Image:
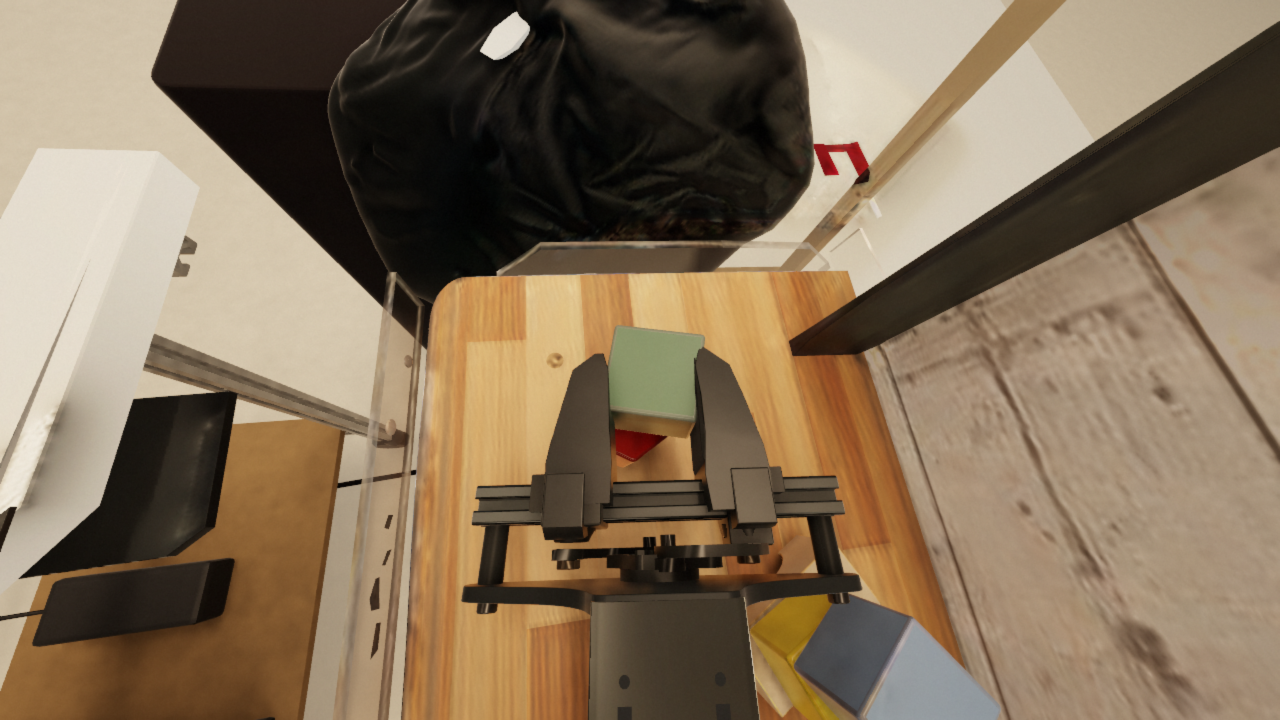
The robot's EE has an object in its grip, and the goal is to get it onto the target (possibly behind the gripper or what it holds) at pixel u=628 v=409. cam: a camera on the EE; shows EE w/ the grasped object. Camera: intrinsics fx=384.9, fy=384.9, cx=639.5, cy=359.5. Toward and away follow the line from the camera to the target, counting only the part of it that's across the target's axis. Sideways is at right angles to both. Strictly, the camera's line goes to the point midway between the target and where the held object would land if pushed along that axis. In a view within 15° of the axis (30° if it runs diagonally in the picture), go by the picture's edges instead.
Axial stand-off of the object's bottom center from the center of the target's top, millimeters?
Can't tell exactly when looking along the axis: about 12 to 29 mm. A side view would help.

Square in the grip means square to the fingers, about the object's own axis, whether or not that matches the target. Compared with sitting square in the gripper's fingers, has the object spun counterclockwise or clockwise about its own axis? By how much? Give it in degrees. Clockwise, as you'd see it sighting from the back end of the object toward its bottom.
Clockwise, 10°

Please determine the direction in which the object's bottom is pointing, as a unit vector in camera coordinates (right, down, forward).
[0.04, 0.38, 0.92]

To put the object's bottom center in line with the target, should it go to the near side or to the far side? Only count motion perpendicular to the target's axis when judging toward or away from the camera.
Near side

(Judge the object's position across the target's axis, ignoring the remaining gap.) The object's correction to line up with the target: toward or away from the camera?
Toward

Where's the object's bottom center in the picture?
[653, 396]

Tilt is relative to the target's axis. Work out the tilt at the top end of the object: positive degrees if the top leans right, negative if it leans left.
-10°

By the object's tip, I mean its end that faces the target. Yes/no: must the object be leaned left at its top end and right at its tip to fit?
no

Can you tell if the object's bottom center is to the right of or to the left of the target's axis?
Right

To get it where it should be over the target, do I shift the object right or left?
left

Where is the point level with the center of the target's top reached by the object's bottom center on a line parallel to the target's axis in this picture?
[646, 407]

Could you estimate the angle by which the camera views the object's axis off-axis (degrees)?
17°

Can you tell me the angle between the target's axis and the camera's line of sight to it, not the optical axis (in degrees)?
14°
